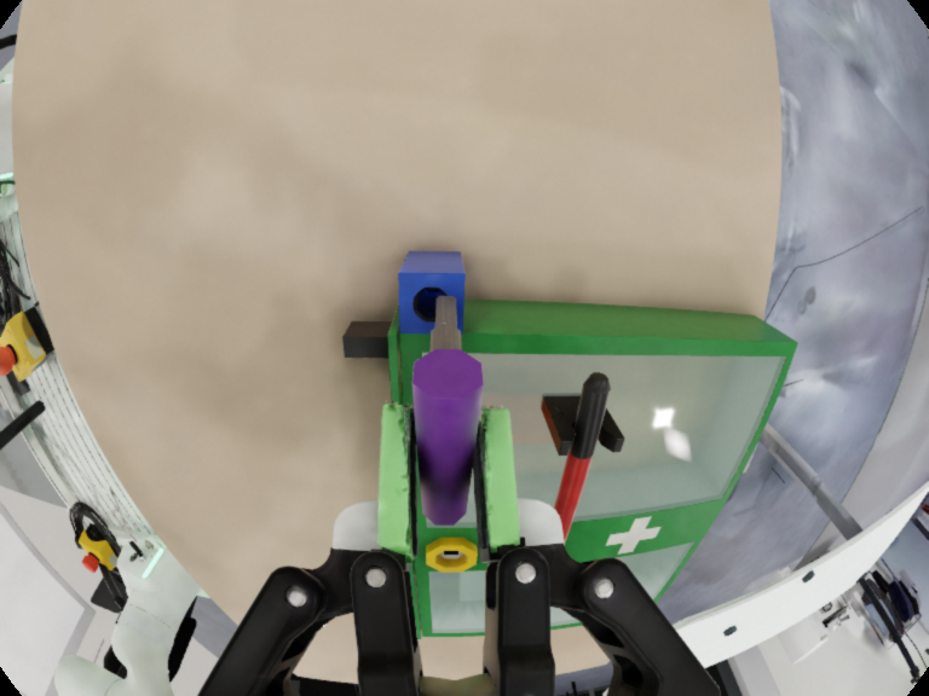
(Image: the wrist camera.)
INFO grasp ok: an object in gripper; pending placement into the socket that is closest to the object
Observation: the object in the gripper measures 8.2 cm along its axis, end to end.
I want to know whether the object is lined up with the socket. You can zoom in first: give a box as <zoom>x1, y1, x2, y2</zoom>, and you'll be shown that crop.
<zoom>400, 240, 530, 370</zoom>
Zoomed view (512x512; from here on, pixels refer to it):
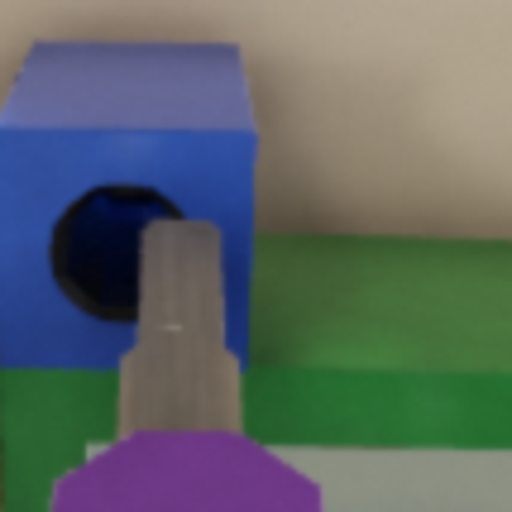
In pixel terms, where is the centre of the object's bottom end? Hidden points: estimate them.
[181, 242]
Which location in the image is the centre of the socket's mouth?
[122, 254]
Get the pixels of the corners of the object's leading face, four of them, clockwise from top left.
[148, 214], [215, 215], [213, 269], [147, 268]
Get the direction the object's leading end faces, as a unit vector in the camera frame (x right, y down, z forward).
[-0.03, -0.67, 0.74]
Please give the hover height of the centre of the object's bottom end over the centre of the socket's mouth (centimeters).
0.42 cm
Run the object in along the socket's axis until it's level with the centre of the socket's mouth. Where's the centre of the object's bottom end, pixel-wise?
[180, 230]
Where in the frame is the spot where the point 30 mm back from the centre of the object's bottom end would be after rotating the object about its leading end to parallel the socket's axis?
[182, 351]
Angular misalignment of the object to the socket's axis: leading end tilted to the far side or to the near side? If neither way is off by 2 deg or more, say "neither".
Near side
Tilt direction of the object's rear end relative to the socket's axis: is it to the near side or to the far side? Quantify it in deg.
Far side, 17 deg
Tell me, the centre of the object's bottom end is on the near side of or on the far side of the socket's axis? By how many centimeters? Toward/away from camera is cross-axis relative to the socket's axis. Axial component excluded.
Near side, 0.31 cm
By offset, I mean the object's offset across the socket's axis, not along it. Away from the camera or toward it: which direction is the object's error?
Toward the camera.
